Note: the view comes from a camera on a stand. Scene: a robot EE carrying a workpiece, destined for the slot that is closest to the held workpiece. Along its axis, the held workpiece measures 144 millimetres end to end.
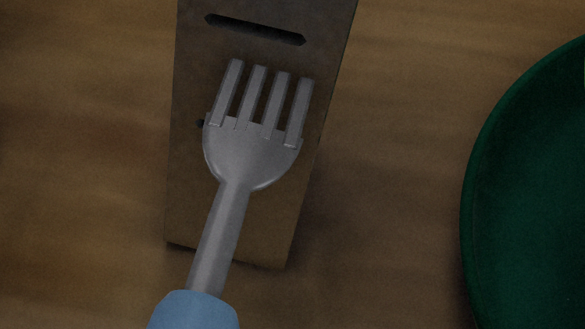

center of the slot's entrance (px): (254, 29)
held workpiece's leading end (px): (272, 69)
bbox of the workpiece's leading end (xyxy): [230, 55, 315, 84]
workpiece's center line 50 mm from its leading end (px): (210, 269)
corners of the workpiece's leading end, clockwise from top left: (231, 55), (315, 78), (313, 84), (230, 61)
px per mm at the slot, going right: 5.1
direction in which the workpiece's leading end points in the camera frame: [0.26, -0.67, 0.70]
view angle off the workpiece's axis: 42 degrees
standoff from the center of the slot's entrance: 1.4 mm
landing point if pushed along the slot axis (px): (274, 64)
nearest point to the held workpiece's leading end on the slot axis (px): (253, 34)
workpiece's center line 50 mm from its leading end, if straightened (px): (211, 285)

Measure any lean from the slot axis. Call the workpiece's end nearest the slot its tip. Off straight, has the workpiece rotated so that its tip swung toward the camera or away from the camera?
Away from the camera

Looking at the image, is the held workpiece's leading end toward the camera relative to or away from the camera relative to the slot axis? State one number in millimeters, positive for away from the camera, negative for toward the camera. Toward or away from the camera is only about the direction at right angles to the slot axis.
8.2

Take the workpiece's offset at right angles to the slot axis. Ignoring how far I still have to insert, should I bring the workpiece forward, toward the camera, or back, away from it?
I should bring it forward.
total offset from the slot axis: 9.9 mm
